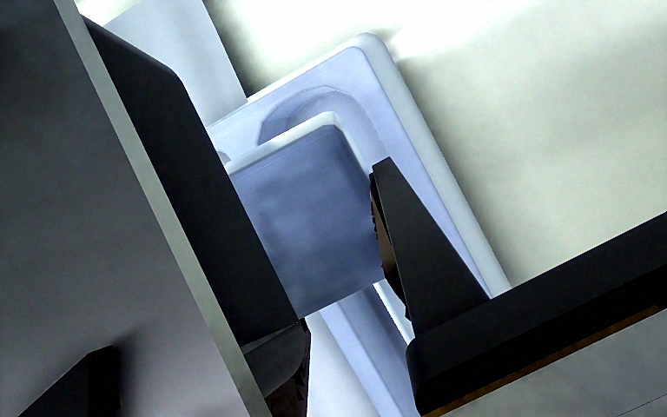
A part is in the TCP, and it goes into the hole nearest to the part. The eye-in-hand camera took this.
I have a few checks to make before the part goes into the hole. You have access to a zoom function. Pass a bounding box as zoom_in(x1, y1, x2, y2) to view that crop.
zoom_in(170, 0, 560, 390)
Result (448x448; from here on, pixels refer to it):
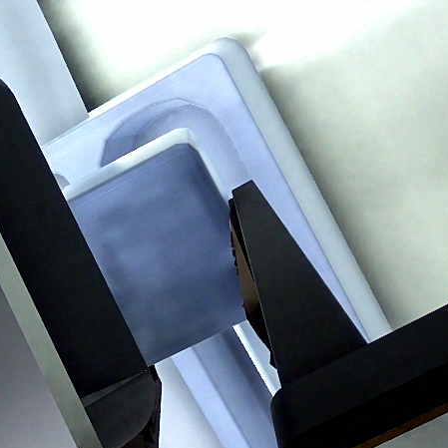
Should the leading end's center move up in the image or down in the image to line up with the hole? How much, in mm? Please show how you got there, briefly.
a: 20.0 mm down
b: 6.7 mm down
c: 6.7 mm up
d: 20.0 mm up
Leading end at (163, 232), hole at (176, 183)
Gap along the axis ≈ 68.1 mm
Pushed straight in, it lands at (221, 161)
Its miss has a component of 24.0 px up in the image
Scale that way ≈ 3.6 px/mm
Offset = 24.0 / 3.6 = 6.7 mm
Answer: b
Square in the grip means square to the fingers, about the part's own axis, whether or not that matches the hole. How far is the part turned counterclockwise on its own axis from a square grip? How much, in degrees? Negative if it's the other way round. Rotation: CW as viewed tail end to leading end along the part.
-2
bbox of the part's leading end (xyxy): [54, 120, 267, 333]
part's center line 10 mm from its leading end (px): (161, 249)
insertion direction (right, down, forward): [0.20, -0.29, 0.94]
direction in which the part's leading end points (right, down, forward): [-0.01, -0.30, 0.95]
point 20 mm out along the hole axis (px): (159, 200)
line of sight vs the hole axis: 18°
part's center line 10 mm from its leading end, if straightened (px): (149, 248)
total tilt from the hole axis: 12°
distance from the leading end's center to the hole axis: 14.3 mm
